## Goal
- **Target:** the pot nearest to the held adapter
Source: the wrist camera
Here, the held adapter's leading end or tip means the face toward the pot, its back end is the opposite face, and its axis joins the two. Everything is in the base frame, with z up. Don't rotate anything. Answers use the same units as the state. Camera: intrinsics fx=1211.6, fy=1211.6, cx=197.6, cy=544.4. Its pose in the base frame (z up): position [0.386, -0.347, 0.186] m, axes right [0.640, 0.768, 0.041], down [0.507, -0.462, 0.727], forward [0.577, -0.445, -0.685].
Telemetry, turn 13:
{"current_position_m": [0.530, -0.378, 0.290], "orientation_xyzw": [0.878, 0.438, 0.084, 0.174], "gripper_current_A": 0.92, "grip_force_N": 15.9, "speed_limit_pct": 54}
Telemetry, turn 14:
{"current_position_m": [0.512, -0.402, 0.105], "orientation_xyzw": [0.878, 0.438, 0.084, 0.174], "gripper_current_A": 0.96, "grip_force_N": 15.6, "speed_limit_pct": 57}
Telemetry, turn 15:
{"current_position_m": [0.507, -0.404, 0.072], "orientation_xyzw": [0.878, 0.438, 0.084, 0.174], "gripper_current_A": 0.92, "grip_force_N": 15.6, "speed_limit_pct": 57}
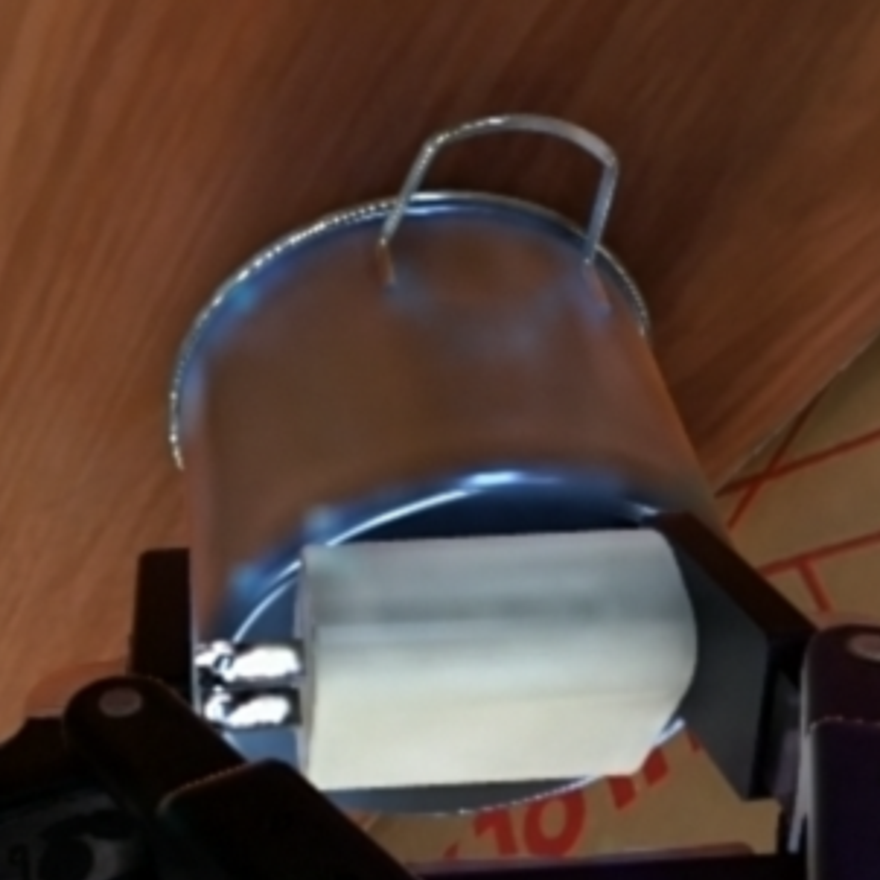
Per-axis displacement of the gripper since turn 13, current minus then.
[-0.023, -0.026, -0.218]
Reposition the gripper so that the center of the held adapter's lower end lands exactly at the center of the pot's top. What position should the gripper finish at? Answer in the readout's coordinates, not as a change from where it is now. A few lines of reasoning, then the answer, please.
Now at [0.507, -0.404, 0.072]
Move by [0.025, -0.011, -0.003]
x: 0.507 + 0.025 = 0.532
y: -0.404 - 0.011 = -0.415
z: 0.072 - 0.003 = 0.069
Answer: [0.532, -0.415, 0.069]
